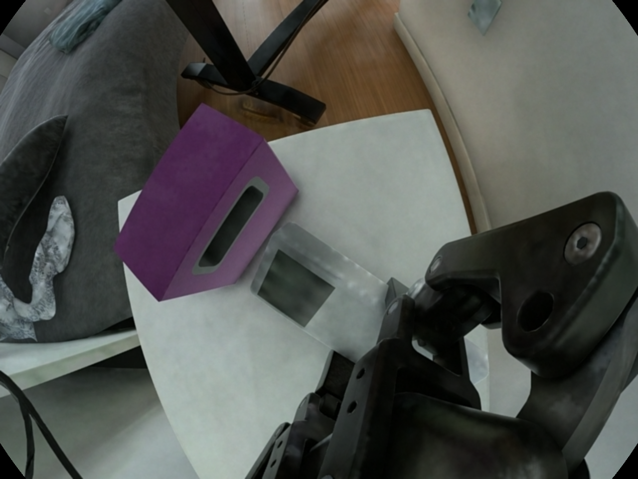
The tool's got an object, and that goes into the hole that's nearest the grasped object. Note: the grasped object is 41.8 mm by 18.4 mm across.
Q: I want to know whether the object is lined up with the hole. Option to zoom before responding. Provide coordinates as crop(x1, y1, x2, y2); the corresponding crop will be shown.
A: crop(130, 140, 440, 450)
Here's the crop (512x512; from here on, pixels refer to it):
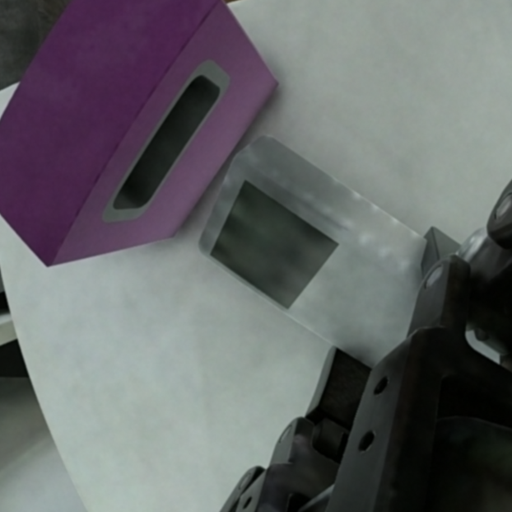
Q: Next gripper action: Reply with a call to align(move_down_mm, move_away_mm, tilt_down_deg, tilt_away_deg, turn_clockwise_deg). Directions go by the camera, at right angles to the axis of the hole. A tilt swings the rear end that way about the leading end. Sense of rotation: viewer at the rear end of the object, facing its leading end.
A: align(-0.4, 0.3, 2, -1, 33)
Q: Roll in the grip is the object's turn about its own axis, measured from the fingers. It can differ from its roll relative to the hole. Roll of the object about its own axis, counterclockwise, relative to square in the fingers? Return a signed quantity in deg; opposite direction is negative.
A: 20
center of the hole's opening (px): x=167, y=146
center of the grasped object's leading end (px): x=225, y=192
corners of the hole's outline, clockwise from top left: x=198, y=70, x=223, y=90, x=144, y=207, x=107, y=210
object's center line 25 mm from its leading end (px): x=296, y=242
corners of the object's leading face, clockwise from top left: x=232, y=152, x=263, y=129, x=220, y=221, x=192, y=249
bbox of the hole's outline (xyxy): [107, 70, 223, 210]
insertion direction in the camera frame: [-0.81, -0.57, 0.11]
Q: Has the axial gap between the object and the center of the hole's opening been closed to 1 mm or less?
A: no
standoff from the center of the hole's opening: 23.2 mm
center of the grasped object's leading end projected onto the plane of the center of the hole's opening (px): x=166, y=146
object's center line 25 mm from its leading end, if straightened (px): x=295, y=244
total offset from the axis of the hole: 0.5 mm
